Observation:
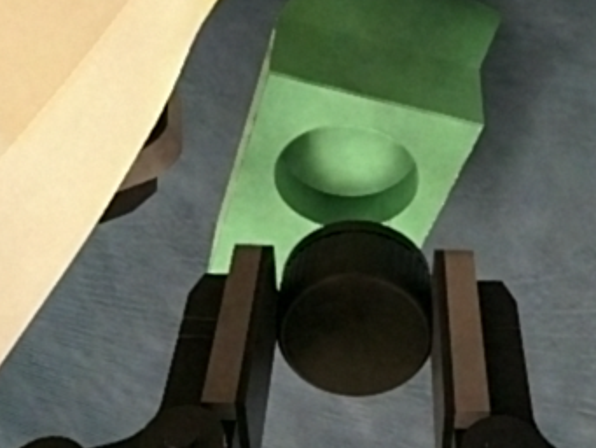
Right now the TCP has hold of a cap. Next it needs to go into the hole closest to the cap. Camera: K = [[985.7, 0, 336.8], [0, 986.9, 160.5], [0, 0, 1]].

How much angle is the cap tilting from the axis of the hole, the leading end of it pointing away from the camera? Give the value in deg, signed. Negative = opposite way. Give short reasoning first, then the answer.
If it were straight, the cap would be seen about 50° from end-on
It's seen about 35° from end-on
Its back end leans 50 - 35 = 15° nearer to the camera, so its leading end points further from the camera
Answer: +15
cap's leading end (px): (356, 282)
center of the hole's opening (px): (346, 179)
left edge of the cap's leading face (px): (281, 279)
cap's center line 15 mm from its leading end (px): (355, 331)
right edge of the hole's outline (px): (418, 183)
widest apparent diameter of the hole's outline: 145 px
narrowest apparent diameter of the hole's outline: 104 px
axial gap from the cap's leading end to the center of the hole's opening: 26.9 mm
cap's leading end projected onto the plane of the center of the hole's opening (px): (361, 185)
